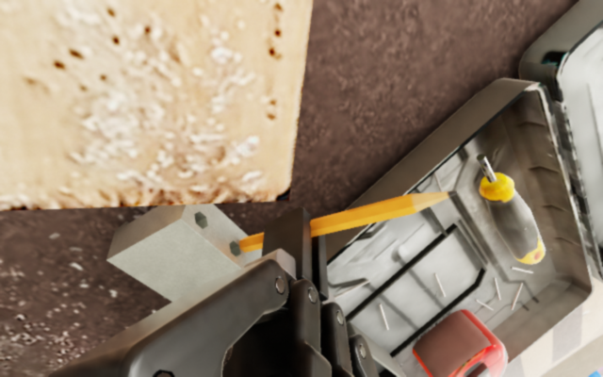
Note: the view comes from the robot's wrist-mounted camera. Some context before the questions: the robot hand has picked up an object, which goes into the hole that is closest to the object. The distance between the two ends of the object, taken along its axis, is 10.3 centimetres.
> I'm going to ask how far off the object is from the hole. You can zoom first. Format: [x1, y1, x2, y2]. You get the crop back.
[190, 200, 290, 300]
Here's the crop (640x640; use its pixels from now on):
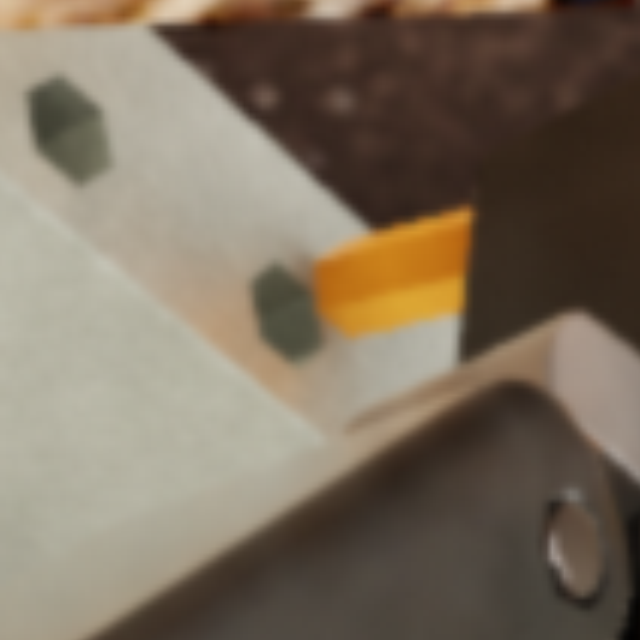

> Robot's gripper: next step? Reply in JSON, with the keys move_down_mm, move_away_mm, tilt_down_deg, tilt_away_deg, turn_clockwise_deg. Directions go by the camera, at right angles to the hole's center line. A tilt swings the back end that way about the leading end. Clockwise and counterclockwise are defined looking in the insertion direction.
{"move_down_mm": -0.2, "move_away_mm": -5.9, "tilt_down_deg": -9, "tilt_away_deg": 11, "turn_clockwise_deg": 0}
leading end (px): [346, 289]
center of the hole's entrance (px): [287, 315]
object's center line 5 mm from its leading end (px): [393, 278]
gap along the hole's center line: 0.2 cm
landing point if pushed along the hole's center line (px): [326, 299]
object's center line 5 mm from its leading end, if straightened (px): [396, 265]
